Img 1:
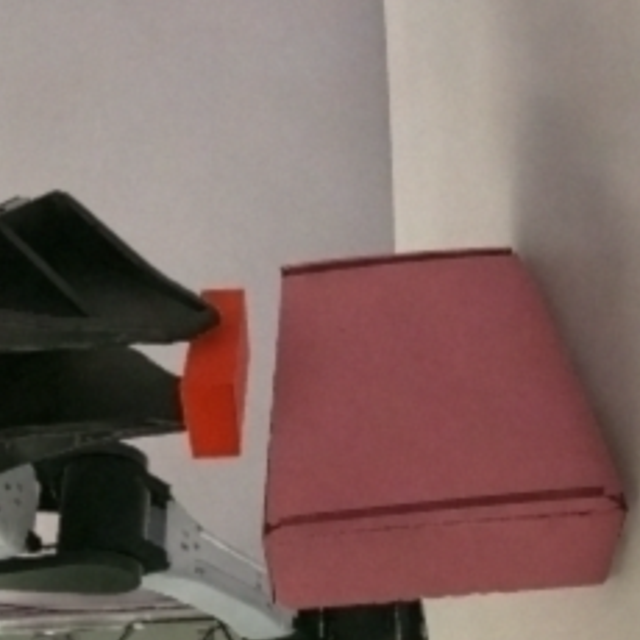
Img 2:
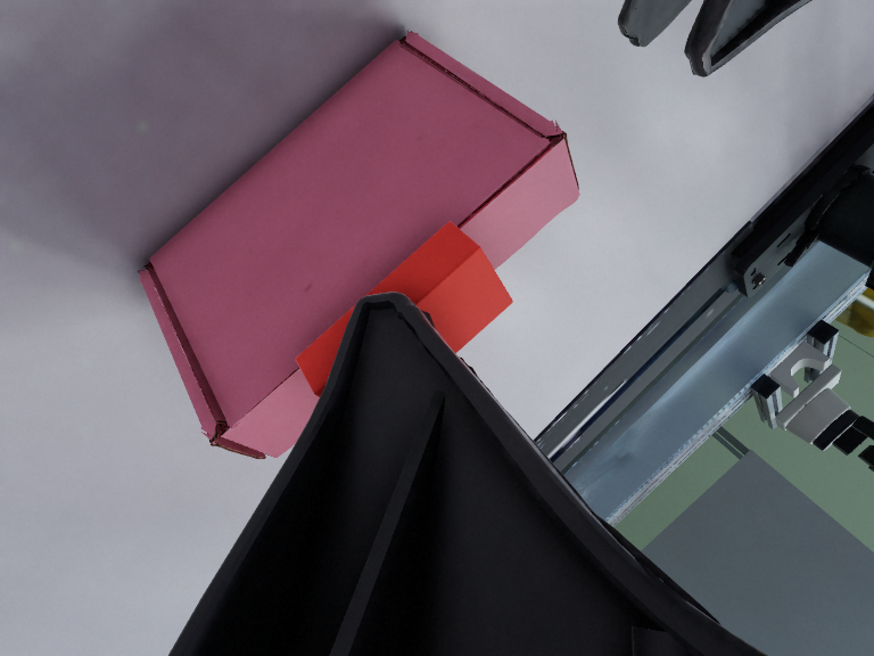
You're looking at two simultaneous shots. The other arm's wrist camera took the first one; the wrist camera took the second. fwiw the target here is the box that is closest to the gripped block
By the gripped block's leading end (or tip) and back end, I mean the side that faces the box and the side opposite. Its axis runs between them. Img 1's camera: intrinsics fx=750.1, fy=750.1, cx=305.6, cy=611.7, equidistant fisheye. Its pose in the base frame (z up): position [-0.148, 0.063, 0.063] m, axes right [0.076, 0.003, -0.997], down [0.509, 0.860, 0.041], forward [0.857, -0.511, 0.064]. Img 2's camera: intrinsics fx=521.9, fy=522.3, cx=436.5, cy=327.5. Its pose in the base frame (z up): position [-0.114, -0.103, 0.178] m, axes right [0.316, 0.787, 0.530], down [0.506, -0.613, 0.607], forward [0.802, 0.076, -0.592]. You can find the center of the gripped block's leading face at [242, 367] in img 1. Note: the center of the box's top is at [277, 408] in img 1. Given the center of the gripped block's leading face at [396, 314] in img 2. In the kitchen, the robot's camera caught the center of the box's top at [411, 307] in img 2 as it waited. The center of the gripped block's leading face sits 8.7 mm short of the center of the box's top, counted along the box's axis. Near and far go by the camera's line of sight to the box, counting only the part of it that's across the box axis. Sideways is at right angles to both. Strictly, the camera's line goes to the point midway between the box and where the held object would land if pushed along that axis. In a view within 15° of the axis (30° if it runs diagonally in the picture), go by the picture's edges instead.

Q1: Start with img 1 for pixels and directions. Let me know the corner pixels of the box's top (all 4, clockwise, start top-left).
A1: [280, 270], [287, 331], [275, 609], [262, 538]
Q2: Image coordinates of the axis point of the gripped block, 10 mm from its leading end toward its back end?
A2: [207, 368]
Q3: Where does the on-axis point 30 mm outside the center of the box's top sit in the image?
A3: [175, 416]
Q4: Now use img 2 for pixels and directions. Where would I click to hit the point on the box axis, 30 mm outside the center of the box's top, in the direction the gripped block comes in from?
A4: [471, 376]
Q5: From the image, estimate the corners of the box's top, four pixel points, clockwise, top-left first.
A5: [217, 438], [565, 131], [581, 193], [278, 461]
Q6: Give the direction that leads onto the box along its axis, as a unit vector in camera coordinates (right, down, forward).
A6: [-0.53, -0.61, 0.59]
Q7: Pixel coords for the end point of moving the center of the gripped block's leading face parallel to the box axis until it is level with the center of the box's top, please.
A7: [380, 295]
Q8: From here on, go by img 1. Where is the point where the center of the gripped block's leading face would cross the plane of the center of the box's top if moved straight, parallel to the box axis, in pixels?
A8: [273, 365]
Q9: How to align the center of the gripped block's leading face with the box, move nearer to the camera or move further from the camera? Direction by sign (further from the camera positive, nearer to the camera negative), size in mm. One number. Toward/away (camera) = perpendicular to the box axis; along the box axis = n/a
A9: 4.2
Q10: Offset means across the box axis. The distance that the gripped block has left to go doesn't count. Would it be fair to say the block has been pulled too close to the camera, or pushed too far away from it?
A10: pulled
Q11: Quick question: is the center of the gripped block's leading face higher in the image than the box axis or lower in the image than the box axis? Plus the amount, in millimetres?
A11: 12.5 mm higher
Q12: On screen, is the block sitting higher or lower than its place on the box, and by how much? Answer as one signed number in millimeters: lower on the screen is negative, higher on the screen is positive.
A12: +12.5 mm
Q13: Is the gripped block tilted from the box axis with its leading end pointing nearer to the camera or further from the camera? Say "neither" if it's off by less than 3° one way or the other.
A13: neither
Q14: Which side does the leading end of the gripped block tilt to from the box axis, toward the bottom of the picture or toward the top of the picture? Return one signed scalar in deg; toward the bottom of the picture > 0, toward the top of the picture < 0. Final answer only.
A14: 2
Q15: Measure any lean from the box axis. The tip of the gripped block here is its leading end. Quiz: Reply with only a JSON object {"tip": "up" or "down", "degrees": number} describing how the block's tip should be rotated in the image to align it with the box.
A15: {"tip": "up", "degrees": 2}
